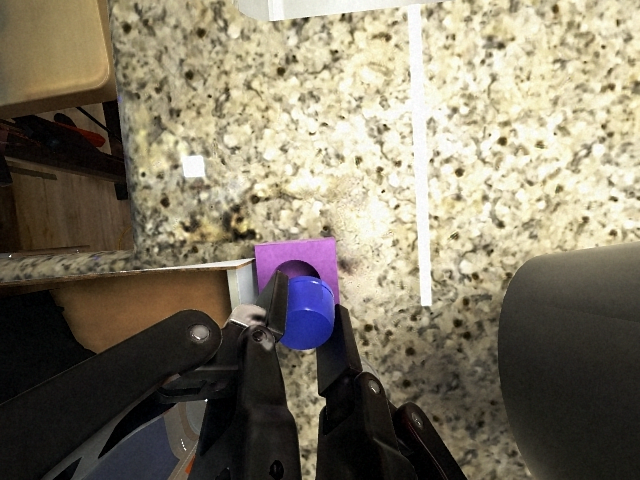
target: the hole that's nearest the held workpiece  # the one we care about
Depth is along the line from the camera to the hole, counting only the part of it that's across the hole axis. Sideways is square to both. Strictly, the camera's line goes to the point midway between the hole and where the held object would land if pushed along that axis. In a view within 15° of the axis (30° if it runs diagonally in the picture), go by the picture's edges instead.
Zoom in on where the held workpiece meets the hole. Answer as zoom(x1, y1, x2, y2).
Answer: zoom(230, 220, 370, 360)
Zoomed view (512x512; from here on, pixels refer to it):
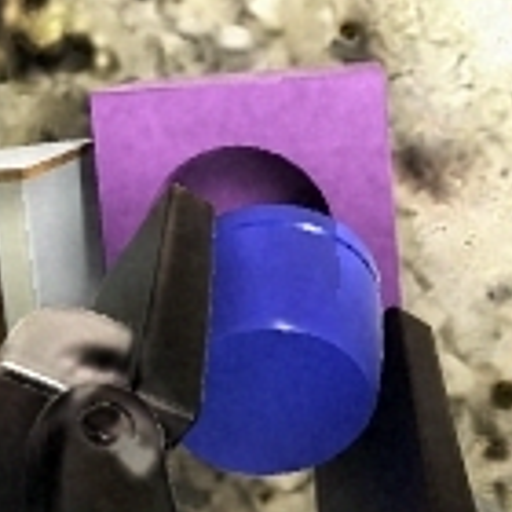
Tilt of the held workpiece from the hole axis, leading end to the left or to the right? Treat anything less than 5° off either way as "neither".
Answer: Left
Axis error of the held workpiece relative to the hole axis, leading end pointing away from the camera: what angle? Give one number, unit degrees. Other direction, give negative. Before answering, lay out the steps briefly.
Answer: Leading end at (271, 288)
20 mm back along its center line: (270, 396)
If it were straight, that would be at (253, 342)
The difference has a component of 48.4 px further from the camera
At about 7.86 px/mm, that's 48.4 / 7.86 = 6.2 mm
Its back end leans asin(6.2 / 20) = 18° that way, so its leading end points nearer to the camera
=> -18
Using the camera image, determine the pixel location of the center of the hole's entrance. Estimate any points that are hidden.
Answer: (239, 239)
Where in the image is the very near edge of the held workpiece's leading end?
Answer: (317, 206)
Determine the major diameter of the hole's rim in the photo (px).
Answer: 192
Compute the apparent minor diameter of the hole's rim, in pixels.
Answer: 185
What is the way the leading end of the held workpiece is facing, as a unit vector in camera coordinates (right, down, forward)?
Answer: [-0.06, -0.43, 0.90]
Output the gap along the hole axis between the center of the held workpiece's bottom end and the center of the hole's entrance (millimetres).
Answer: 19.6
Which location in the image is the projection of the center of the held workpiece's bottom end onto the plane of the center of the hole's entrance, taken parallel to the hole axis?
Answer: (283, 251)
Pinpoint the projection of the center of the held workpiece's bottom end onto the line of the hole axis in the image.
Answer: (219, 274)
